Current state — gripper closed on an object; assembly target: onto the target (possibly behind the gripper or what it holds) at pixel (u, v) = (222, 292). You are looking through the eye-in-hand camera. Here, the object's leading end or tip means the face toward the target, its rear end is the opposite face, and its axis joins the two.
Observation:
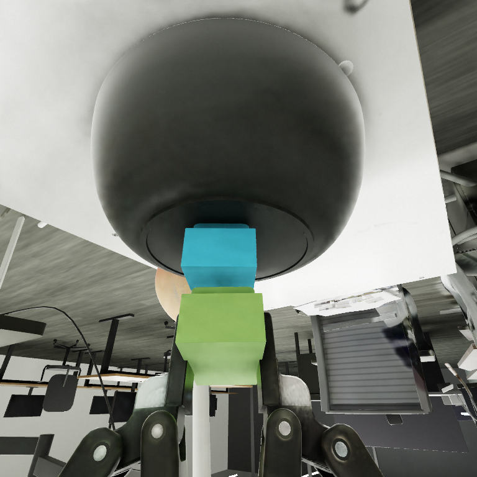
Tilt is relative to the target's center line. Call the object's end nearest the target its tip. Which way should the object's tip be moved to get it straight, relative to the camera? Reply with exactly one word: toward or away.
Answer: toward
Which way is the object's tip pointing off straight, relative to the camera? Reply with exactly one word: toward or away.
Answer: away
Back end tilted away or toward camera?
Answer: toward
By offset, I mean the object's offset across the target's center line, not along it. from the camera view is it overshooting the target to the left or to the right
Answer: to the right
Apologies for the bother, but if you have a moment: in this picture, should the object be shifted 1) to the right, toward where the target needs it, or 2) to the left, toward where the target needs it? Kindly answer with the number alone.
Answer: 2
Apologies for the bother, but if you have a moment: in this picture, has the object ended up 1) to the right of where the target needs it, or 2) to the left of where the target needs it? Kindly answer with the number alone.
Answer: 1
